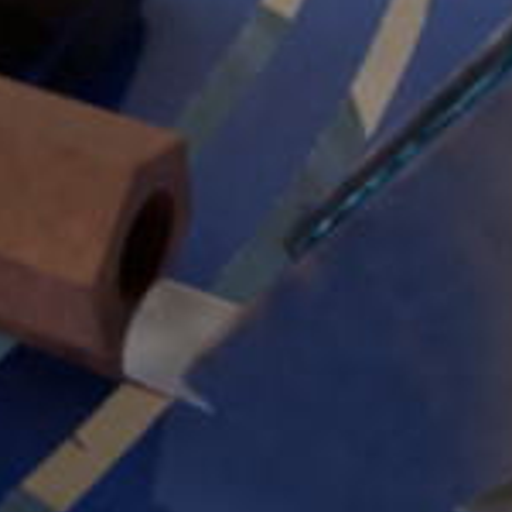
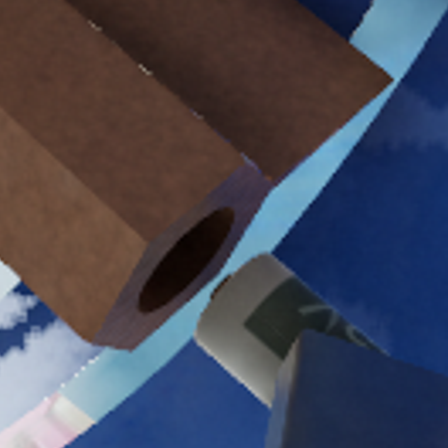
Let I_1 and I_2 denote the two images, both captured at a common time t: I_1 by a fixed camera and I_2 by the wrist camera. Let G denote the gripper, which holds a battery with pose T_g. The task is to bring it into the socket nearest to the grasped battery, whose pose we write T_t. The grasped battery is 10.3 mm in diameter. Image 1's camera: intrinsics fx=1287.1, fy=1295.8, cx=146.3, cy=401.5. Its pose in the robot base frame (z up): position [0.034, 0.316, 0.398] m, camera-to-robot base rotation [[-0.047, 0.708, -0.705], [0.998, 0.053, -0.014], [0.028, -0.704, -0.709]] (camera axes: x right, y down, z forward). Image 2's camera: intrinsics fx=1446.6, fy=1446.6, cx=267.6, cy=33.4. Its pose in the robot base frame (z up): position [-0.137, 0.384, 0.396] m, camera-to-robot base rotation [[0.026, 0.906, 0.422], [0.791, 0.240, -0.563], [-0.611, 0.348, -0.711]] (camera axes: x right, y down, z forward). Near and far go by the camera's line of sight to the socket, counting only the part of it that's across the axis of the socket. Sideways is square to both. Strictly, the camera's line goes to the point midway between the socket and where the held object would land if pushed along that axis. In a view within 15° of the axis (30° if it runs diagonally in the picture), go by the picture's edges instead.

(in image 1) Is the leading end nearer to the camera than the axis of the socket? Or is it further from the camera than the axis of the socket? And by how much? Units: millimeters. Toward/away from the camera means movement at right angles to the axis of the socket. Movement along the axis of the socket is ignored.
nearer, 1 mm
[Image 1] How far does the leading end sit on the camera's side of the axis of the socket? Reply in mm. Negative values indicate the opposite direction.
1
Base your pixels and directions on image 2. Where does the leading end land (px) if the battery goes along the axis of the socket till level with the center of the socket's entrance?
[206, 273]
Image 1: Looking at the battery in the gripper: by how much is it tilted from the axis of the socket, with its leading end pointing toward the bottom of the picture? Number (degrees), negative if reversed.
-1
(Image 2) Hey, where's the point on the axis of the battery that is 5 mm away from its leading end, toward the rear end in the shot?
[262, 322]
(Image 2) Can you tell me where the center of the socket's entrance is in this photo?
[187, 260]
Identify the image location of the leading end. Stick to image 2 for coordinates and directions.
[221, 286]
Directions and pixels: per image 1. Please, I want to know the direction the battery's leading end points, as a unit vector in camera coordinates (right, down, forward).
[-0.89, -0.36, 0.29]
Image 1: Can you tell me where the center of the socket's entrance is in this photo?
[146, 247]
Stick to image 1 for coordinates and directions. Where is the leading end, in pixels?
[136, 323]
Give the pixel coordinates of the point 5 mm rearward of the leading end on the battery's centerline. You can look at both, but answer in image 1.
[181, 341]
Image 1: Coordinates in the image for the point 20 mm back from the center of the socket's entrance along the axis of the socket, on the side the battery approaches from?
[334, 313]
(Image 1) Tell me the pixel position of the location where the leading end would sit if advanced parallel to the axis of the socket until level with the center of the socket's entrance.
[119, 317]
